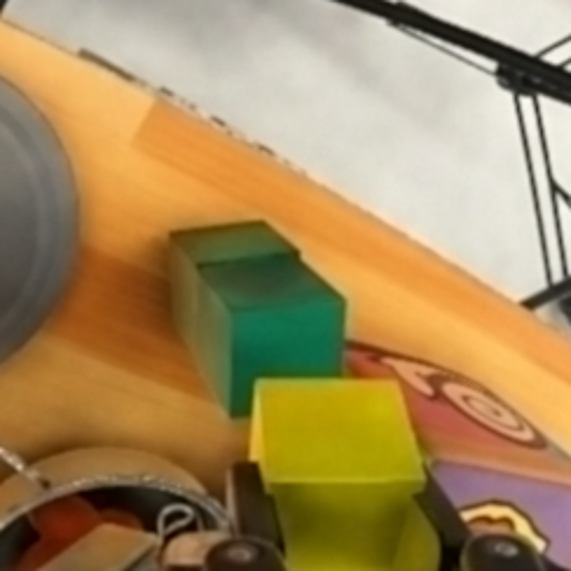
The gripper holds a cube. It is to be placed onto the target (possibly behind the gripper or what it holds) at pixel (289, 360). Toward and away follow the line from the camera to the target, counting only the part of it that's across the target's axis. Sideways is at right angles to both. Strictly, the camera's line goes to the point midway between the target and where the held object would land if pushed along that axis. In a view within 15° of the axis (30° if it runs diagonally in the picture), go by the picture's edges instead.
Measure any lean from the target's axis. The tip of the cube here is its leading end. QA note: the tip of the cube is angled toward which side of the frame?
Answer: Right
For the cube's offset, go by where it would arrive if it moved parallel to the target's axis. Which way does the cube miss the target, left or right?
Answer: left
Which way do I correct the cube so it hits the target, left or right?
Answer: right
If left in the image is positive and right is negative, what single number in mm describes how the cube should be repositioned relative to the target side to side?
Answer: -5.0 mm
